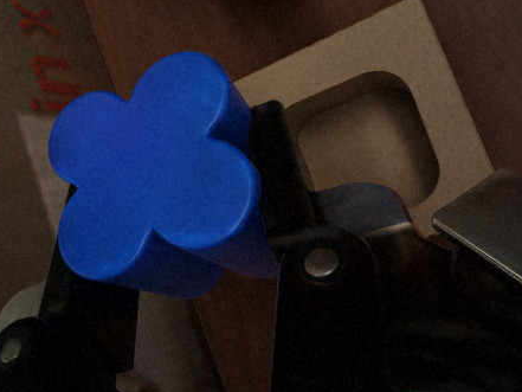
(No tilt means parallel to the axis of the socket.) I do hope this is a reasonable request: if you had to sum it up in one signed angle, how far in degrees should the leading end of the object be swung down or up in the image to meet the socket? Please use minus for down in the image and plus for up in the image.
+14°
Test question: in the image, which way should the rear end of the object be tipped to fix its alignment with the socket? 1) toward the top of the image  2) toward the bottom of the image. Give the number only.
2
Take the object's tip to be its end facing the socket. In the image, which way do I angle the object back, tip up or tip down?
Tip up
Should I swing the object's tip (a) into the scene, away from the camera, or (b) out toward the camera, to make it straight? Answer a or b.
b
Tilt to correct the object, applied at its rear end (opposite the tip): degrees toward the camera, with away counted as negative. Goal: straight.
-5°
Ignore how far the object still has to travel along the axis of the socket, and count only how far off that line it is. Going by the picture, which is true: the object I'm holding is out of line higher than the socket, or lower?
lower
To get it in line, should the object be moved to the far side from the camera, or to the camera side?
To the camera side, 20 mm.
